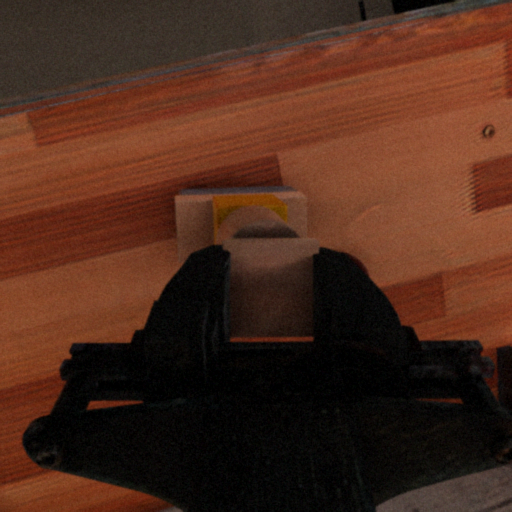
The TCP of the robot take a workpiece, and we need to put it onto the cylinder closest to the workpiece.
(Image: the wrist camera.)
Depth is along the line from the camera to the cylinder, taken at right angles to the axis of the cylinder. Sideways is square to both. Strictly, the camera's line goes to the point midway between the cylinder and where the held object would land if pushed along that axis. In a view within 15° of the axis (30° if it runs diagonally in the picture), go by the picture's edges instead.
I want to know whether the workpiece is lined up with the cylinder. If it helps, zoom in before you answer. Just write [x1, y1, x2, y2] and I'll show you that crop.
[190, 180, 370, 360]
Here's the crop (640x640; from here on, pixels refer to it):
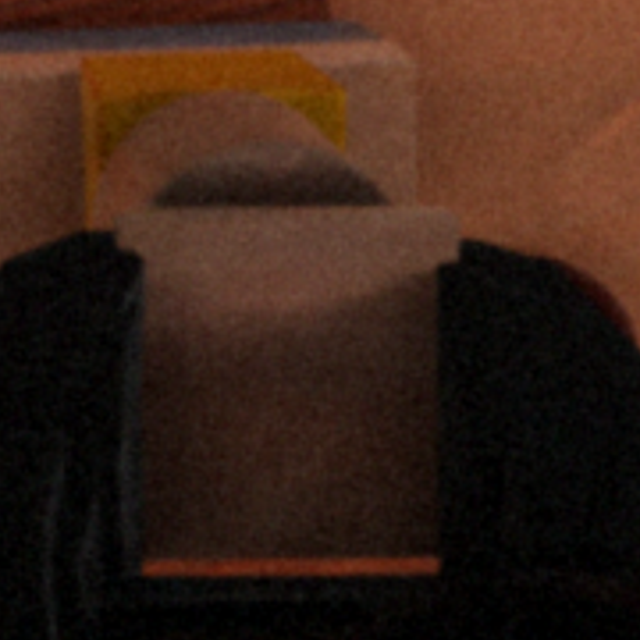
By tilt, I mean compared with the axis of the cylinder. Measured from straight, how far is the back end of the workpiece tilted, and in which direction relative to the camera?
14°, toward the camera
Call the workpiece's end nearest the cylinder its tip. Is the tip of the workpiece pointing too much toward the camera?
No
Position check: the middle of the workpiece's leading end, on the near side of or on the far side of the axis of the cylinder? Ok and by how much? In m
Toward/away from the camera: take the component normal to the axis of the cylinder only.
0.005 m to the far side
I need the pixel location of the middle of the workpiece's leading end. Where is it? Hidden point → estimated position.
[285, 365]
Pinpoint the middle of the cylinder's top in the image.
[267, 293]
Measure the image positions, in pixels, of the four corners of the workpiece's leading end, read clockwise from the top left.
[126, 208], [442, 205], [442, 520], [131, 522]
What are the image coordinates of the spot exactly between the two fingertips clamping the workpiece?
[286, 357]
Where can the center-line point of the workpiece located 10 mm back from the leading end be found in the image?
[287, 381]
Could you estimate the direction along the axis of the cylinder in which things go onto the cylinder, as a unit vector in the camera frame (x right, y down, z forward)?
[-0.15, -0.27, 0.95]
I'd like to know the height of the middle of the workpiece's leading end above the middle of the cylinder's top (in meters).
0.006
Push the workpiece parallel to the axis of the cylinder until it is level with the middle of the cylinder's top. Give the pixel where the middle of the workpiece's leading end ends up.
[275, 346]
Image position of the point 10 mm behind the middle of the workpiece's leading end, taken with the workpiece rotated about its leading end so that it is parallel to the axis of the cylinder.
[305, 401]
